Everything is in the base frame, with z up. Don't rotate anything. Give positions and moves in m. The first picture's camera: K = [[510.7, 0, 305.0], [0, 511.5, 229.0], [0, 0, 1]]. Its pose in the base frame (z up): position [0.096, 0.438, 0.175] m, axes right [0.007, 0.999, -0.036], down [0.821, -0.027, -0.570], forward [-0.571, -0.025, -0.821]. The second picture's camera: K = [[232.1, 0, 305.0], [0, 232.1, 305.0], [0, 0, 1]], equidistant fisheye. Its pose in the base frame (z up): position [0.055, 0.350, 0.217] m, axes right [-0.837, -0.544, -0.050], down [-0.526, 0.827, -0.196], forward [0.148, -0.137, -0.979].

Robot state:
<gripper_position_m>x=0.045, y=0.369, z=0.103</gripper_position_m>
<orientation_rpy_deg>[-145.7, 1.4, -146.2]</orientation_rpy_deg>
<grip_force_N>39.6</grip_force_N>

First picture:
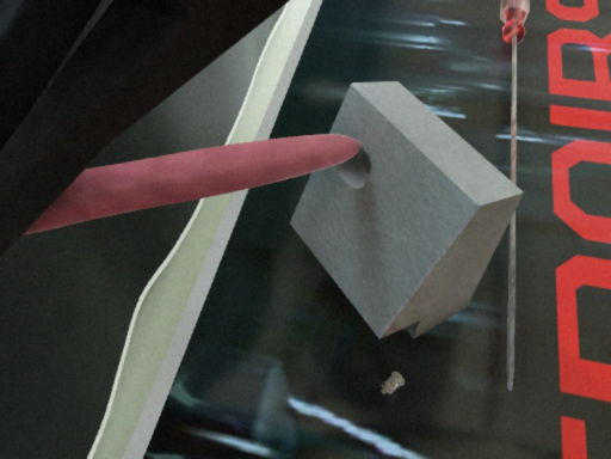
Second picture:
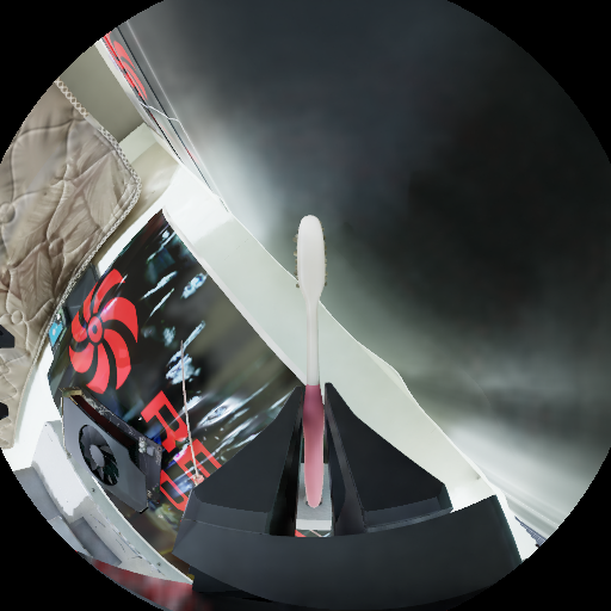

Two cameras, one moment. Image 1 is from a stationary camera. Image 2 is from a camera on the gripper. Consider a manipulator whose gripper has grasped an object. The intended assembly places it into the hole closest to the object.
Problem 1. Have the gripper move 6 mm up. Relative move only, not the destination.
x=0.000, y=0.000, z=0.006
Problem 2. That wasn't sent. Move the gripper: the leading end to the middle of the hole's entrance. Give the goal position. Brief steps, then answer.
Now at x=0.045, y=0.369, z=0.103
Move by x=0.001, y=-0.001, z=-0.007
x: 0.045 + 0.001 = 0.046
y: 0.369 - 0.001 = 0.368
z: 0.103 - 0.007 = 0.096
Answer: x=0.046, y=0.368, z=0.096
